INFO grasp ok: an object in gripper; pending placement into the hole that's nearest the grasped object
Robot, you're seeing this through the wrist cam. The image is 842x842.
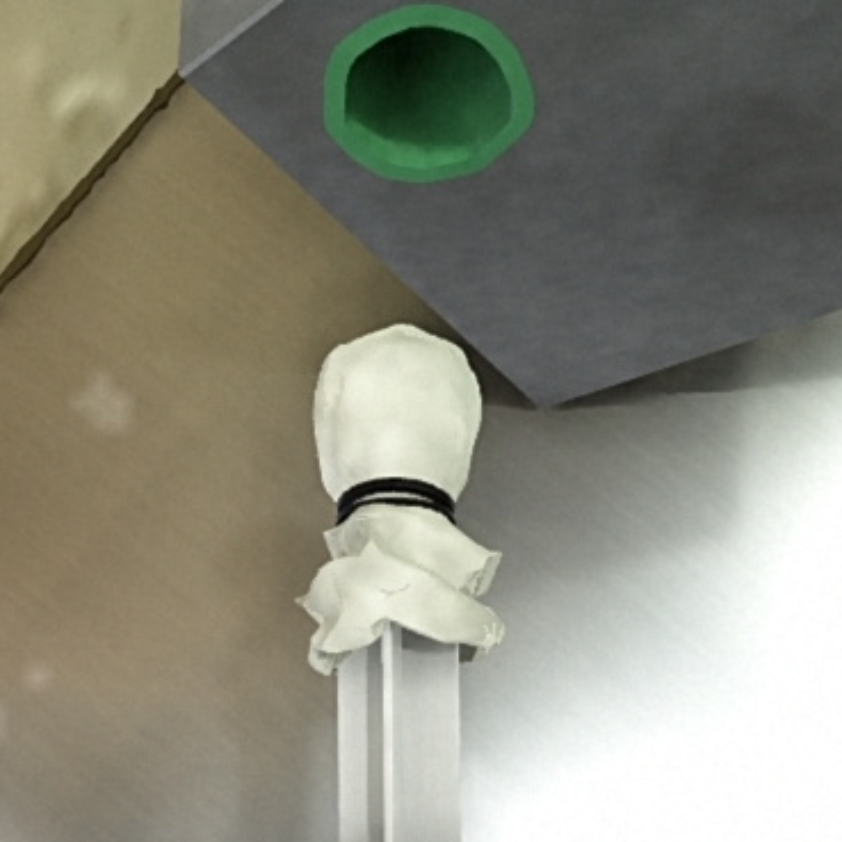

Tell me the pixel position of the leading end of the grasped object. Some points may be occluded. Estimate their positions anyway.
x=397, y=350

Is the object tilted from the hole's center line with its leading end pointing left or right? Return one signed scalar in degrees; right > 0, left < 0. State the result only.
-3.0

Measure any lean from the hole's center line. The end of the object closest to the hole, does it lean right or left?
It leans left.

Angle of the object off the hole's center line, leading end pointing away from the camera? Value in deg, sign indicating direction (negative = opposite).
1.0

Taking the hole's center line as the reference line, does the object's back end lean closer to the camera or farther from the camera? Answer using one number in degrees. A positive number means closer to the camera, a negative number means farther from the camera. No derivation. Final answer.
1.0

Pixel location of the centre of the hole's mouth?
x=427, y=104

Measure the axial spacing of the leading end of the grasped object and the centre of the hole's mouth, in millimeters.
32

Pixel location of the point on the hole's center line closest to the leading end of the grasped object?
x=416, y=364

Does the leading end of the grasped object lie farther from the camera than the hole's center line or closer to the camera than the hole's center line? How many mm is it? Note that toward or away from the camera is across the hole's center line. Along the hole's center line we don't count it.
3 mm closer

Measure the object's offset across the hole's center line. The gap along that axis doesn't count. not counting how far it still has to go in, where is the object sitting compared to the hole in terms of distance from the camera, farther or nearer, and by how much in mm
nearer, 3 mm

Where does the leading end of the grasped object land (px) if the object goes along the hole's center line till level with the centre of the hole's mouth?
x=408, y=84

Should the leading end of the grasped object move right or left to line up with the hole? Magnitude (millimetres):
2 mm right
